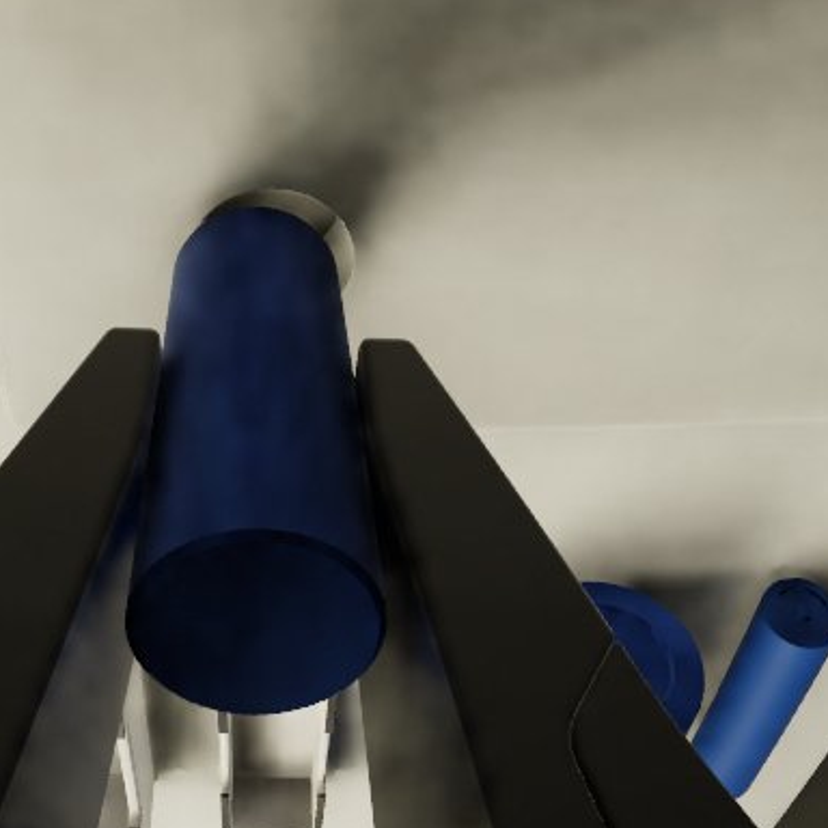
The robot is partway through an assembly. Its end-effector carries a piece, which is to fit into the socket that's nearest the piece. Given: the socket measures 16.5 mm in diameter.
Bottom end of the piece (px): [255, 281]
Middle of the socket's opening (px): [271, 261]
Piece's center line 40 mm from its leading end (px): [256, 542]
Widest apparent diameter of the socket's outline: 163 px
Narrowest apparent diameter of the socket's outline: 136 px
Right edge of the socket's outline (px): [353, 260]
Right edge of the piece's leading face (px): [337, 279]
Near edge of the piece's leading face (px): [253, 204]
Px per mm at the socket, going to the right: 9.7
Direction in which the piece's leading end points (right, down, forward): [0.07, -0.48, 0.88]
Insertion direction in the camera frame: [0.06, -0.60, 0.80]
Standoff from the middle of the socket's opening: 4.2 mm
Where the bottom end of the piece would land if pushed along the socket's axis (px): [255, 258]
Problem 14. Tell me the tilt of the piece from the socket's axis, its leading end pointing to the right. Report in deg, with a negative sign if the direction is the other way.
0
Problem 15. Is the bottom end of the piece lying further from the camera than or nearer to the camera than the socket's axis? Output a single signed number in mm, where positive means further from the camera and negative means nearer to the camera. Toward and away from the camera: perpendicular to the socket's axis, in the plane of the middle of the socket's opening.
-0.4
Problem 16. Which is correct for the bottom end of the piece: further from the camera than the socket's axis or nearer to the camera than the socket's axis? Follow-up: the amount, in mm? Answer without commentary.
Nearer, 0.4 mm
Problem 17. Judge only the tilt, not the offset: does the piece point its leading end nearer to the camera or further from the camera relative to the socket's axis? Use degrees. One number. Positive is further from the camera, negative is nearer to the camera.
8
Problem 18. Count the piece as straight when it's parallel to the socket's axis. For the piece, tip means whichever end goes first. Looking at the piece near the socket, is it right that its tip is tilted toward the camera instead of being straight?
No
